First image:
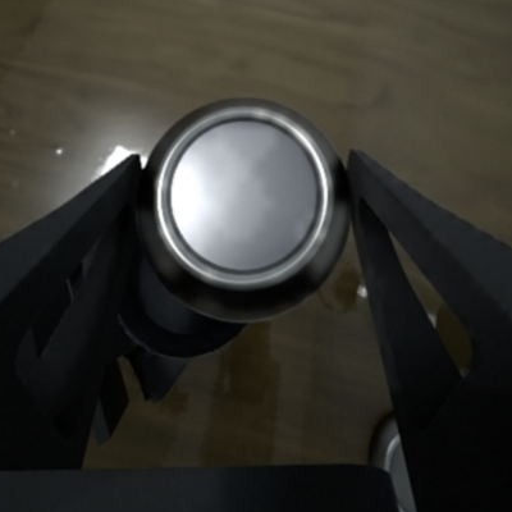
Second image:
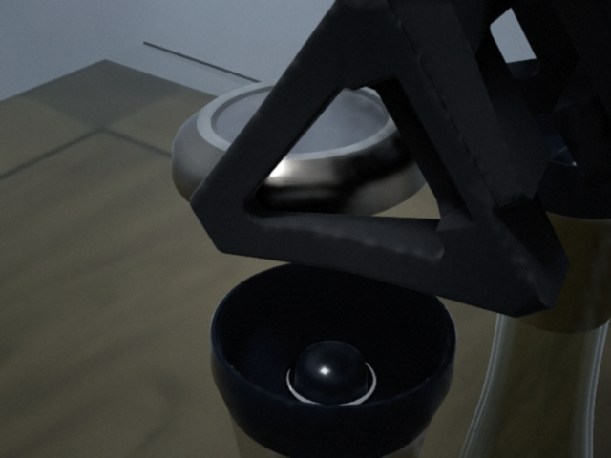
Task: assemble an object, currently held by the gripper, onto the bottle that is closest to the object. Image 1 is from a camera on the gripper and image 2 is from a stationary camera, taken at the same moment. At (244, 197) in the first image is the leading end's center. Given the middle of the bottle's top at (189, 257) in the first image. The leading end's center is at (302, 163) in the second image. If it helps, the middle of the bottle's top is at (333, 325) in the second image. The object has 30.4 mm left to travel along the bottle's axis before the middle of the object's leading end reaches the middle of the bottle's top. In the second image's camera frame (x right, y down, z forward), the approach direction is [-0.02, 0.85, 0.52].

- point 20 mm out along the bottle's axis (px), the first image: (179, 259)
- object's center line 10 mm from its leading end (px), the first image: (244, 189)
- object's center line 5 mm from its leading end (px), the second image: (301, 145)
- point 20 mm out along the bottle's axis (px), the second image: (336, 256)
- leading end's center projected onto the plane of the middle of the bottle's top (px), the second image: (300, 266)
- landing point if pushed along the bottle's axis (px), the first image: (245, 208)
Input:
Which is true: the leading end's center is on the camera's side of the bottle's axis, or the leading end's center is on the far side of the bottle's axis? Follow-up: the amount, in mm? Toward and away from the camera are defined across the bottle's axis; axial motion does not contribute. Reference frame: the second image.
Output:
25.2 mm to the far side
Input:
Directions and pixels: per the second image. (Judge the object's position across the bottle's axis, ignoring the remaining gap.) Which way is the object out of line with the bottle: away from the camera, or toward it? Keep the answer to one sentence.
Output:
It is out of line away from the camera.
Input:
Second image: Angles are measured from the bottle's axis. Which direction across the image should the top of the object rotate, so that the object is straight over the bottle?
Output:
Right
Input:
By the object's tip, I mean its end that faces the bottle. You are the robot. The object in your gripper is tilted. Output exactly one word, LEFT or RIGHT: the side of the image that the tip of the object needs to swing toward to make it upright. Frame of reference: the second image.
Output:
LEFT
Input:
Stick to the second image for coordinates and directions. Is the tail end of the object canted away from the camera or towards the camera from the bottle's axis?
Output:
away
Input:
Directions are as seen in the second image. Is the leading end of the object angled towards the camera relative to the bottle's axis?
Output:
yes
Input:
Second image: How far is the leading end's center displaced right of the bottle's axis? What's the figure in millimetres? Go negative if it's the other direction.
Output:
-8.6
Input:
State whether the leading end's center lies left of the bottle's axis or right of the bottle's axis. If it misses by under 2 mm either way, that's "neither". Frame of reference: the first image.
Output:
right
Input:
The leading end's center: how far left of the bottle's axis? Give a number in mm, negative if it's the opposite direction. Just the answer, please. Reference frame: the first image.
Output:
-20.3
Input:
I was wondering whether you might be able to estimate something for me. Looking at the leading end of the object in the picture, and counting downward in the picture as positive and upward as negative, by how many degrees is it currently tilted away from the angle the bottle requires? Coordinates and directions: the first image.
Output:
+4°
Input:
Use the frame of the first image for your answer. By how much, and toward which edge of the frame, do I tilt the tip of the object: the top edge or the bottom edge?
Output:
4° toward the top edge
